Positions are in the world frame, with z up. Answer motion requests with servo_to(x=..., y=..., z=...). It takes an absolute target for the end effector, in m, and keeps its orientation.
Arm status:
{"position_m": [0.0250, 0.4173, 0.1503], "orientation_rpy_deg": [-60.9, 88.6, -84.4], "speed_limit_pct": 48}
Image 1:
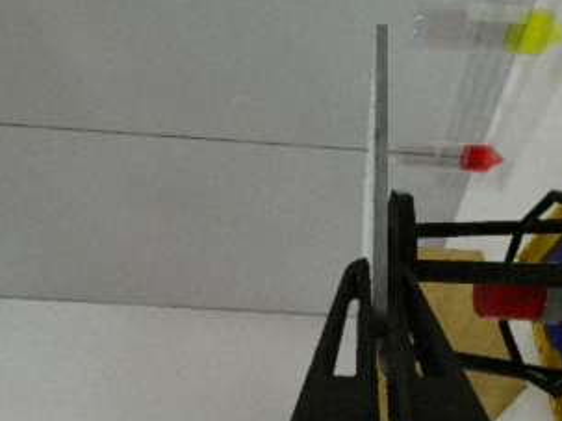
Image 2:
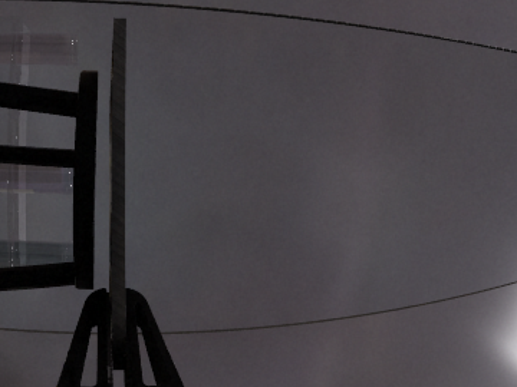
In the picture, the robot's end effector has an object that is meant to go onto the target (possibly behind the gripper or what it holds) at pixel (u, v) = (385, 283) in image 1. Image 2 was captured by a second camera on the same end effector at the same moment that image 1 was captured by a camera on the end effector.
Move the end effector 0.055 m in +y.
servo_to(x=0.0250, y=0.4723, z=0.1503)
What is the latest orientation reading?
[-60.9, 88.6, -84.4]
